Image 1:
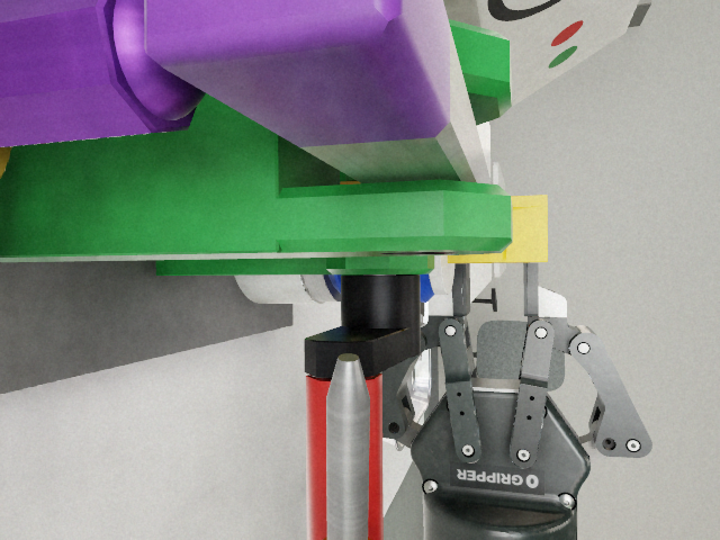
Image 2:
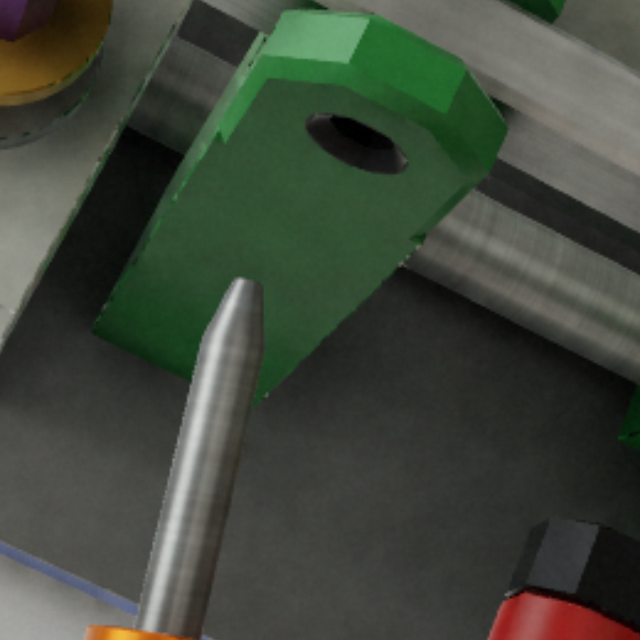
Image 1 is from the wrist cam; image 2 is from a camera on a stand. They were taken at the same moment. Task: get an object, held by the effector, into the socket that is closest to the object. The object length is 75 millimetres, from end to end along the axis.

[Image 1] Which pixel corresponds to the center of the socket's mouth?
(419, 253)

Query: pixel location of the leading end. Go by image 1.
(348, 357)

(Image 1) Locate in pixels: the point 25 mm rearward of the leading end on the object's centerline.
(347, 517)

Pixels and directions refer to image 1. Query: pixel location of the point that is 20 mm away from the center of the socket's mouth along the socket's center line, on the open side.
(419, 403)

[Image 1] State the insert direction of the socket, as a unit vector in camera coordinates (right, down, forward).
[0.00, -1.00, 0.01]

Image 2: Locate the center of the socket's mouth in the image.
(356, 144)

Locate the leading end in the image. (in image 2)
(247, 282)

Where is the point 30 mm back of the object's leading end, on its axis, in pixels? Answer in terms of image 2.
(174, 603)

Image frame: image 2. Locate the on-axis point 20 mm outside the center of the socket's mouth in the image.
(266, 327)

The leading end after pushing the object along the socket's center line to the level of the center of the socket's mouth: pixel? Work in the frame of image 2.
(309, 161)

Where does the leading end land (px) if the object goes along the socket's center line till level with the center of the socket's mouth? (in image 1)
(348, 253)

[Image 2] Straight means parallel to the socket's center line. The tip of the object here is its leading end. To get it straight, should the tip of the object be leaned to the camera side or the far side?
Lean it 6° to the far side.

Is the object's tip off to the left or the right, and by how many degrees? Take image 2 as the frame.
The left, 14°

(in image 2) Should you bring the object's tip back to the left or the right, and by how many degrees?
The right, 14°

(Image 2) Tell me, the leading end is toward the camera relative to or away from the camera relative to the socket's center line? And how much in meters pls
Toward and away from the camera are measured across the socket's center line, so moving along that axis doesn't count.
Away, 0.009 m

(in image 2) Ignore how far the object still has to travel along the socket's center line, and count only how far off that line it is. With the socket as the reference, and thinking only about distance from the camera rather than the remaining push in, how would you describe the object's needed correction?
Closer to the camera

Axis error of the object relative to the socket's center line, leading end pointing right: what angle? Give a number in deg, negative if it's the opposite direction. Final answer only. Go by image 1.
+1

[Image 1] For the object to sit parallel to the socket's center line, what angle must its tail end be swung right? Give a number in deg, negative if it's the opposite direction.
+1
